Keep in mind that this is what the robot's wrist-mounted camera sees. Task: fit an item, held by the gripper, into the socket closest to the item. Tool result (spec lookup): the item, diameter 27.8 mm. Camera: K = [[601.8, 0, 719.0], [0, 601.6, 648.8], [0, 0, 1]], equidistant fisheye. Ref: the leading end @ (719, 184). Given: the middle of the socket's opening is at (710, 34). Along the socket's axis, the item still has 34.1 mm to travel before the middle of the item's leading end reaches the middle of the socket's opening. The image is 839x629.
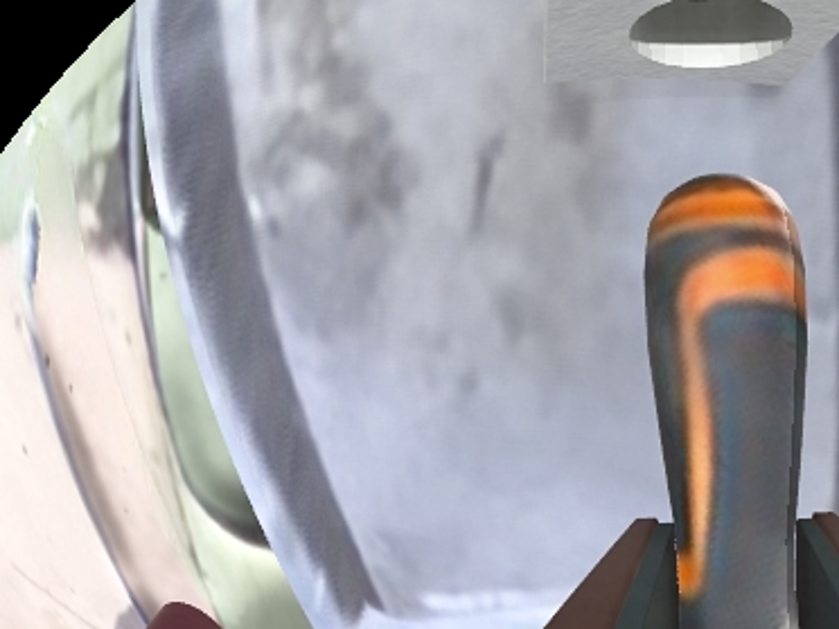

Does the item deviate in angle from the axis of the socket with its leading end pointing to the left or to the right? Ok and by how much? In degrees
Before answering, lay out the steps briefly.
Leading end at (719, 184)
50 mm back along its center line: (732, 446)
If it were straight, that would be at (735, 444)
The difference has a component of 2.8 px to the left
At about 5.57 px/mm, that's 2.8 / 5.57 = 0.5 mm
Its tail end leans asin(0.5 / 50) = 1° that way, so its leading end points to the right
Final answer: right, 1 deg

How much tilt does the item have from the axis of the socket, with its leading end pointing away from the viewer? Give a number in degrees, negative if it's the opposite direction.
8

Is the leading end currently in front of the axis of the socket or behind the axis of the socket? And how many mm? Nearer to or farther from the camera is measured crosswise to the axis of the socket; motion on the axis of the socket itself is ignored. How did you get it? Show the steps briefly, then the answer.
Leading end at (719, 184), socket at (710, 34)
Gap along the axis ≈ 34.1 mm
Pushed straight in, it lands at (709, 35)
Its miss has a component of 1.4 px away from the viewer
Scale that way ≈ 2.4 px/mm
Offset = 1.4 / 2.4 = 0.6 mm
Final answer: behind, 0.6 mm

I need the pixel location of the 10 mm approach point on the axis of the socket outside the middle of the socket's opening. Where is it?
(713, 74)

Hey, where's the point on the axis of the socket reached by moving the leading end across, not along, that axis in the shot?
(721, 183)
